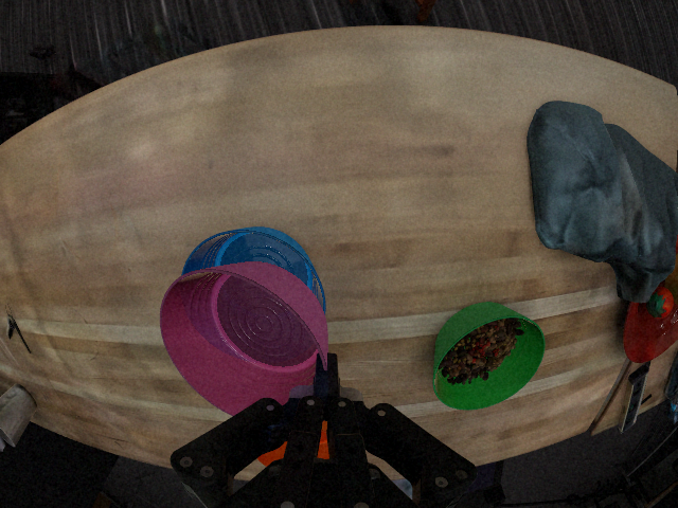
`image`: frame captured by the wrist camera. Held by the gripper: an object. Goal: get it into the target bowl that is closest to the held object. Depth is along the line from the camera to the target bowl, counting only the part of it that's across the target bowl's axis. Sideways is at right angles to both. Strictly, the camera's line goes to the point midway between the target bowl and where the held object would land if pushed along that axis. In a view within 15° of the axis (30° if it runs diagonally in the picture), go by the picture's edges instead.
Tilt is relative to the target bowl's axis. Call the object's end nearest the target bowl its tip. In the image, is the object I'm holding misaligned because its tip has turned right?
Yes

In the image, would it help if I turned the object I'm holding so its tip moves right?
No

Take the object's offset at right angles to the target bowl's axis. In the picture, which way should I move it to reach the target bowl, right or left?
left

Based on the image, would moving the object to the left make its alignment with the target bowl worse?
No

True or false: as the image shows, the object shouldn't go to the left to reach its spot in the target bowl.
False
